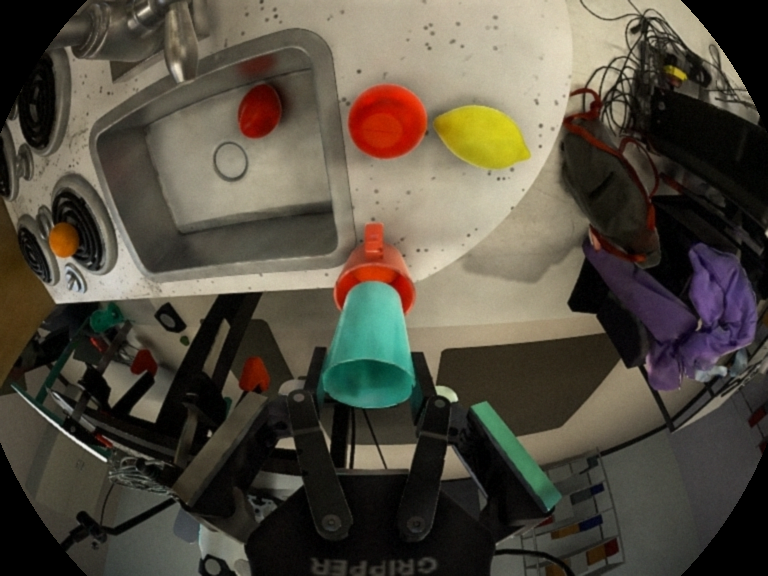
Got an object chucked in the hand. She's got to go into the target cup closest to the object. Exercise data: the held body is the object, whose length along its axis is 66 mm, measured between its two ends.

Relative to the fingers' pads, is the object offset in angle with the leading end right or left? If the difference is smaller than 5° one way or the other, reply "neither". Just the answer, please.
neither
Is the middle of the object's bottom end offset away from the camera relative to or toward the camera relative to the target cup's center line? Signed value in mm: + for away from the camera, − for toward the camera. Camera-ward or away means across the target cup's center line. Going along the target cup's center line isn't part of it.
-5
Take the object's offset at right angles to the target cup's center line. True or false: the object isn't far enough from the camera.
True
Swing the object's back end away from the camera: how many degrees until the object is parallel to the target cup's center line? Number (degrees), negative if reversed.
0
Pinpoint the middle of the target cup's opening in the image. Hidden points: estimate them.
(374, 297)
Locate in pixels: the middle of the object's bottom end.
(373, 302)
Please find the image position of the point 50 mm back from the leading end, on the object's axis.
(369, 362)
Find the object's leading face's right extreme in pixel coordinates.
(401, 303)
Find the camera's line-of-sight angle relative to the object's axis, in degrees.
42°
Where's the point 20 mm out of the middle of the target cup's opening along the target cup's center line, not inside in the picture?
(373, 317)
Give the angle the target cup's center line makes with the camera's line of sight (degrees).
41°
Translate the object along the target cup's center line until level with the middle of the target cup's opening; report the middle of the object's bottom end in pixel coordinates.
(373, 292)
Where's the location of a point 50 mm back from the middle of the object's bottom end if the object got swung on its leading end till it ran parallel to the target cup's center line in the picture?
(370, 363)
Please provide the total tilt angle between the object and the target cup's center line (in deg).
0°
